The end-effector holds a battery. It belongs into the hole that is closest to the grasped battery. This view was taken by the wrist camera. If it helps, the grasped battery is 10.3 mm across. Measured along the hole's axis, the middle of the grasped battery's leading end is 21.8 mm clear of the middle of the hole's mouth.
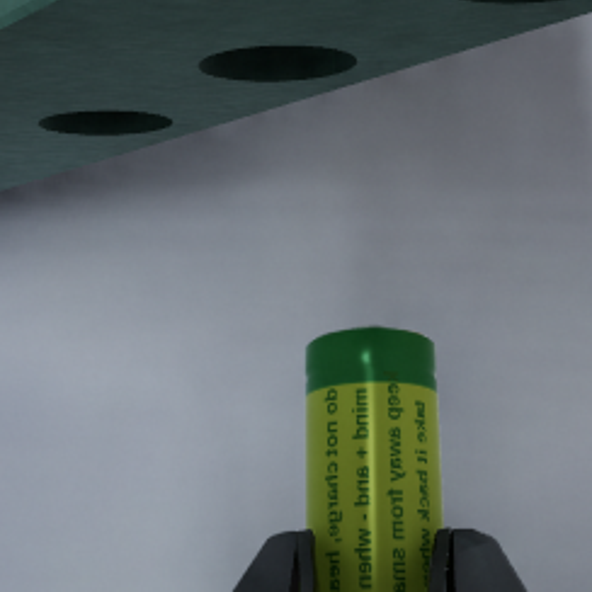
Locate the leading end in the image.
(369,329)
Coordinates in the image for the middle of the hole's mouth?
(278,64)
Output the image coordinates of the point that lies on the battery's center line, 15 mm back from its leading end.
(374,527)
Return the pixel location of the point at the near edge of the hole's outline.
(274,45)
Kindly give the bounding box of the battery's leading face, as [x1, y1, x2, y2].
[304, 311, 434, 346]
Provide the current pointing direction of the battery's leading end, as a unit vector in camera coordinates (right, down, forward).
[-0.03, -0.91, 0.42]
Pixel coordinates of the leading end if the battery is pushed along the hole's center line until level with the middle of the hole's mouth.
(357,60)
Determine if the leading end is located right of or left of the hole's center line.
right
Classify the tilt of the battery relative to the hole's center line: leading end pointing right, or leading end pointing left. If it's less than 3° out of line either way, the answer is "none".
none
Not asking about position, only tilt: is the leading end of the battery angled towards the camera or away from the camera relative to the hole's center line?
away
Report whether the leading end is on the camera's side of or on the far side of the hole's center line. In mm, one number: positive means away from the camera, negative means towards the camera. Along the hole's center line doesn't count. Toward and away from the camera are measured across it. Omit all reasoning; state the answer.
-0.4
